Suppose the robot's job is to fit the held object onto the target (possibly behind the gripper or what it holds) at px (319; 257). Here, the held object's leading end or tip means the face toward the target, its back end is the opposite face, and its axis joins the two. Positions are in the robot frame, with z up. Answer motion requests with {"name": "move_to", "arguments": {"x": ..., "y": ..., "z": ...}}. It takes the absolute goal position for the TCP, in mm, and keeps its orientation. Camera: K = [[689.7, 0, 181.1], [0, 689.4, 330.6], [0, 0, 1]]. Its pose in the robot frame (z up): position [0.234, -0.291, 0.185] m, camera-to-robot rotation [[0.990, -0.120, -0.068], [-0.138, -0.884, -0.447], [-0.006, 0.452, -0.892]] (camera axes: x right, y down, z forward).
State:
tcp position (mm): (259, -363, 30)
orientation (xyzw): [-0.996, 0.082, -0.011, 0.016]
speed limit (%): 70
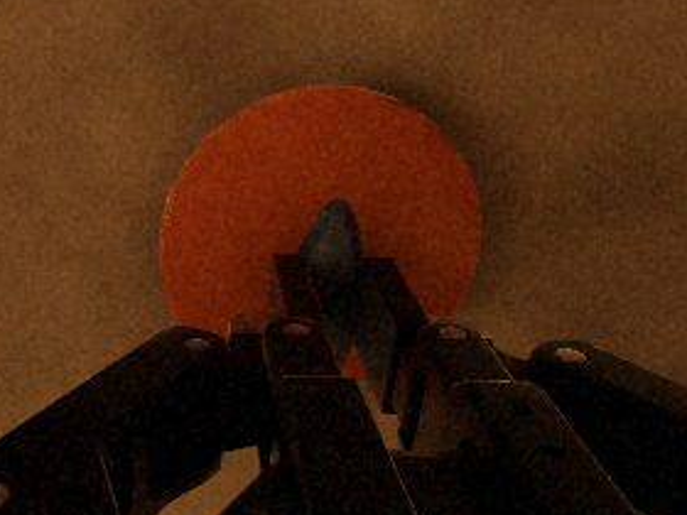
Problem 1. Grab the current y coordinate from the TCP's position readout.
-363

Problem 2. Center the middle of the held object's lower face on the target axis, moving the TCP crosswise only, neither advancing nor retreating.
{"name": "move_to", "arguments": {"x": 259, "y": -353, "z": 30}}

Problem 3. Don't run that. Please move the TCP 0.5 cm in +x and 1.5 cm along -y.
{"name": "move_to", "arguments": {"x": 264, "y": -378, "z": 30}}
